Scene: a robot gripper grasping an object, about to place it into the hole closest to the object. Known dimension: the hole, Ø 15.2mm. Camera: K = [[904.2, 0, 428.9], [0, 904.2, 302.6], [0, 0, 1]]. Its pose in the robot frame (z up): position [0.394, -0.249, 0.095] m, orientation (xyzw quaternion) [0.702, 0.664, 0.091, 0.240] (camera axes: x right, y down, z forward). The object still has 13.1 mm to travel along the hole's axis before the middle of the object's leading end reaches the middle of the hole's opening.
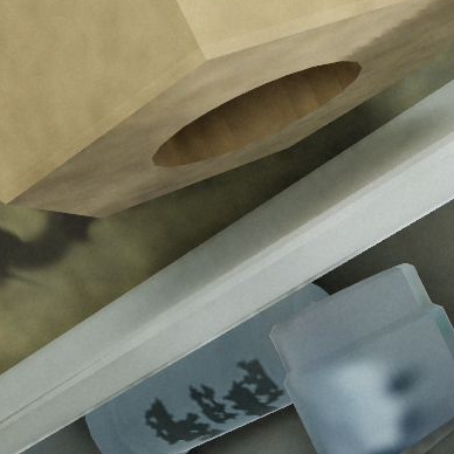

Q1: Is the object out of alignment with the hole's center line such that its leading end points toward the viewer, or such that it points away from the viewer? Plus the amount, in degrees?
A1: 3° away

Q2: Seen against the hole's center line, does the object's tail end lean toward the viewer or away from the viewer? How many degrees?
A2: 3° toward

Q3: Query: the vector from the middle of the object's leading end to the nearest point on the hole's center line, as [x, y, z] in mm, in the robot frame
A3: [-2.2, 2.0, 4.0]

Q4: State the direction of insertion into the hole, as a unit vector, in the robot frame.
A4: [-0.87, -0.41, -0.28]

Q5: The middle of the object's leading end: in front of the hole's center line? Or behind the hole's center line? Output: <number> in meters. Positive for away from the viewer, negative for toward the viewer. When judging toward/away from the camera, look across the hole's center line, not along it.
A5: +0.005

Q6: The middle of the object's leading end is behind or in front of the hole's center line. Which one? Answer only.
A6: Behind
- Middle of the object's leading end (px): (339, 295)
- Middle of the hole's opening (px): (259, 116)
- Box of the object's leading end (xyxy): [267, 260, 410, 330]
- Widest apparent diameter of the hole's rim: 228 px
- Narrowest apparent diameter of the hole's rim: 48 px
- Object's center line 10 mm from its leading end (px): (399, 419)
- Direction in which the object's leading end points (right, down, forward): [-0.44, -0.90, 0.00]
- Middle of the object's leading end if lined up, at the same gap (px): (346, 293)
